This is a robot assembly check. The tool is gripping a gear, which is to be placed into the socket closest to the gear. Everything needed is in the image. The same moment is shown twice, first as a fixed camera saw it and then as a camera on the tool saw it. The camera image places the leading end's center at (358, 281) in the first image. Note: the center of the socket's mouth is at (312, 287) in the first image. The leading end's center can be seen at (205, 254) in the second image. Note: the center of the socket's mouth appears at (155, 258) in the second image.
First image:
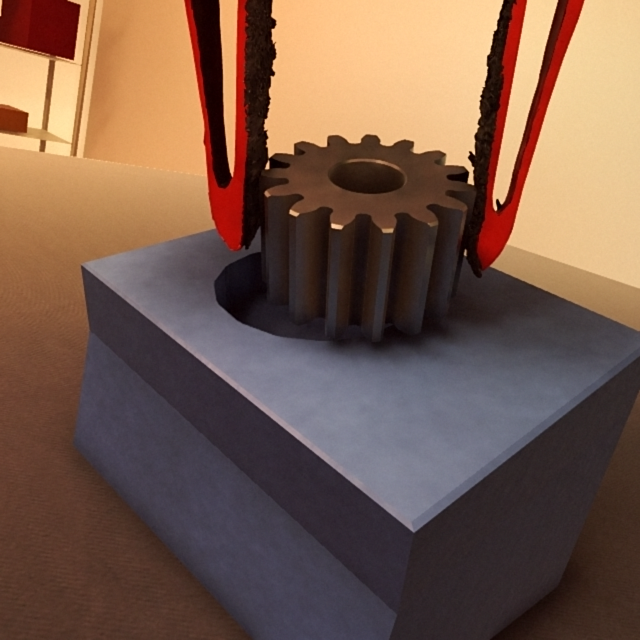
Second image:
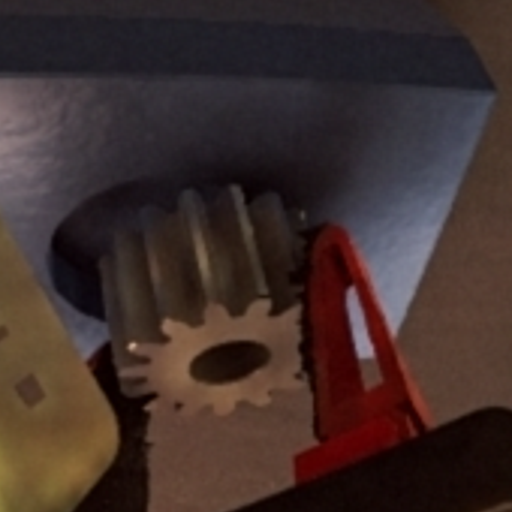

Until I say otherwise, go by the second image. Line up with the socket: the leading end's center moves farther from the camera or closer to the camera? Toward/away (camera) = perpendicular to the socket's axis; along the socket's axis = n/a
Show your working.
The second image: leading end at (205, 254), socket at (155, 258)
The first image: leading end at (358, 281), socket at (312, 287)
Let g be the gap along the axis, d the offset away from the second image's camera, and s the offset to the right in the second image
s ≈ 9.9 mm
In the second image it looks 0.5 mm out along the axis: 0.73 g + 0.68 d - 0.02 s = 0.5
In the first image it looks 2.1 mm out along the axis: 0.88 g - 0.39 d - 0.26 s = 2.1
Solving: g = 3.9 mm, d = -3.2 mm
Answer: Farther
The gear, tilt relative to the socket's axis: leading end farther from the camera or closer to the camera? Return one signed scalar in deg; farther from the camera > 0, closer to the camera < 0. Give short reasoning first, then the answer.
Leading end at (205, 254)
20 mm back along its center line: (224, 339)
If it were straight, that would be at (219, 332)
The difference has a component of 8.3 px farther from the camera
At about 3.3 px/mm, that's 8.3 / 3.3 = 2.5 mm
Its rear end leans asin(2.5 / 20) = 7° that way, so its leading end points closer to the camera
Answer: -7
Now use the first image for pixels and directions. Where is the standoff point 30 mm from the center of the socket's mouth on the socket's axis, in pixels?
(321, 157)
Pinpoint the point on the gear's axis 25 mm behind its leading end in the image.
(367, 176)
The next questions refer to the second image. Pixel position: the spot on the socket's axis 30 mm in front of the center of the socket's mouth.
(171, 377)
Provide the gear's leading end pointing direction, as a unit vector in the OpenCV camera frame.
[-0.20, -0.84, 0.51]
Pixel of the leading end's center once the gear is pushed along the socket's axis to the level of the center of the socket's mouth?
(202, 240)
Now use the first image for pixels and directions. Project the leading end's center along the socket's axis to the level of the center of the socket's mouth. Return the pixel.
(357, 296)
